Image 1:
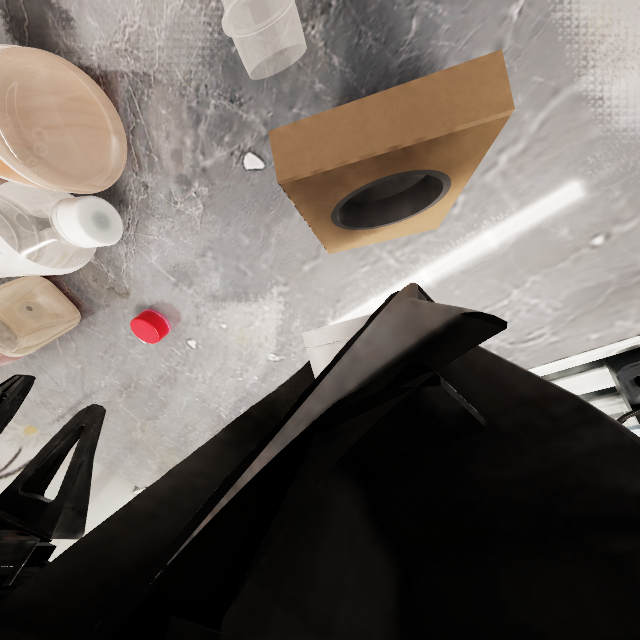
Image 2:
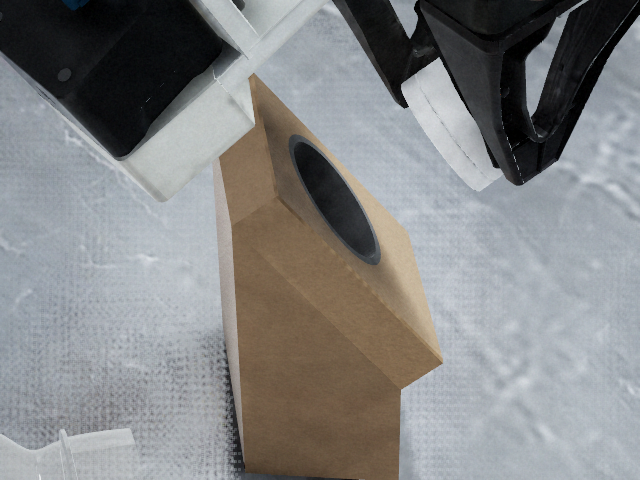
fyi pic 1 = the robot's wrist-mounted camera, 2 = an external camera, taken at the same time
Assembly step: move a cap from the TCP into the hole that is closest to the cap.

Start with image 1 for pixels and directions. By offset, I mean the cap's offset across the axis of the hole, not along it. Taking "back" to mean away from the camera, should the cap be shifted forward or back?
back
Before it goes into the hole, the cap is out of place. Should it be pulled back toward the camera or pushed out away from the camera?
Pushed out
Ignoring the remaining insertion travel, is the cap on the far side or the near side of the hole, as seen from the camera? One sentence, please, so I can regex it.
It is on the near side.
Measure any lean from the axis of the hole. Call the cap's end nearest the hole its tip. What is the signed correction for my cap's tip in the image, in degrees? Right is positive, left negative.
5°
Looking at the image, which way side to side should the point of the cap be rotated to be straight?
Right
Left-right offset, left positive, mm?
17.1 mm
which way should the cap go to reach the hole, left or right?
right
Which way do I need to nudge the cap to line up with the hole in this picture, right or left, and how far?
Right, 17.1 mm
